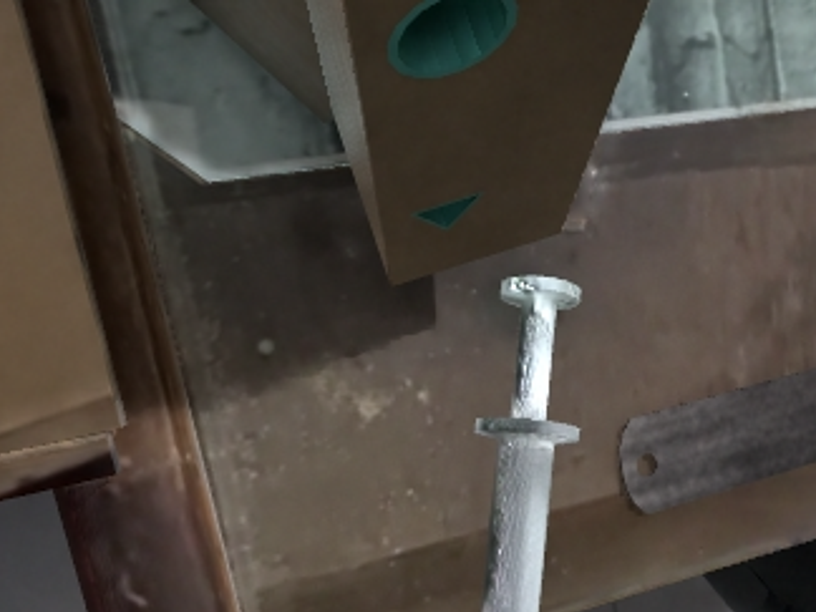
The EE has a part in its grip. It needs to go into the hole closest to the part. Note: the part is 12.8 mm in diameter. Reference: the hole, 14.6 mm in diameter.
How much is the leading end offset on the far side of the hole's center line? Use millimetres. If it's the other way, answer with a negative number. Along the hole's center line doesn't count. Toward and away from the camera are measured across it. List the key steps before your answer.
Leading end at [540, 287], hole at [452, 34]
Gap along the axis ≈ 34.8 mm
Pushed straight in, it lands at [452, 34]
Its miss has a component of 0.2 px to the far side
Scale that way ≈ 4.56 px/mm
Offset = 0.2 / 4.56 = 0.0 mm
Final answer: 0.0
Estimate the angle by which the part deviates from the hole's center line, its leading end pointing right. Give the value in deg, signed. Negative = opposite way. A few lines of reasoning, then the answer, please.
Leading end at [540, 287]
30 mm back along its center line: [517, 527]
If it were straight, that would be at [619, 515]
The difference has a component of 100.4 px left
At about 8.17 px/mm, that's 100.4 / 8.17 = 12.3 mm
Its rear end leans asin(12.3 / 30) = 24° that way, so its leading end points right
Final answer: 24
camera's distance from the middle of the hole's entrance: 12.0 cm
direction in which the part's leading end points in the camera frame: [0.10, -0.99, 0.03]
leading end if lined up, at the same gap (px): [540, 287]
